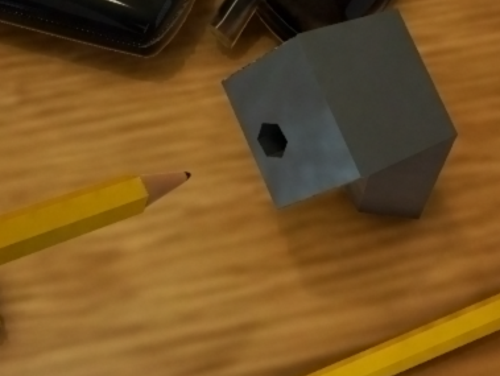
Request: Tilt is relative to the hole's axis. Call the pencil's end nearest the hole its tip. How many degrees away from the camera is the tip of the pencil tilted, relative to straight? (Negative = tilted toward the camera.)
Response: 3°
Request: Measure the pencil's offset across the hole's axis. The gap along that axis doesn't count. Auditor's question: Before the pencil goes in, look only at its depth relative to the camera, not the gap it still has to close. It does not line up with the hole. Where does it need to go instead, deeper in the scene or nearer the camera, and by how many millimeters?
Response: Deeper in the scene, 1.4 mm
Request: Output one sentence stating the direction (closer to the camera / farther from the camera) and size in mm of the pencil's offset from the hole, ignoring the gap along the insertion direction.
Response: The pencil is 1.4 mm closer to the camera.
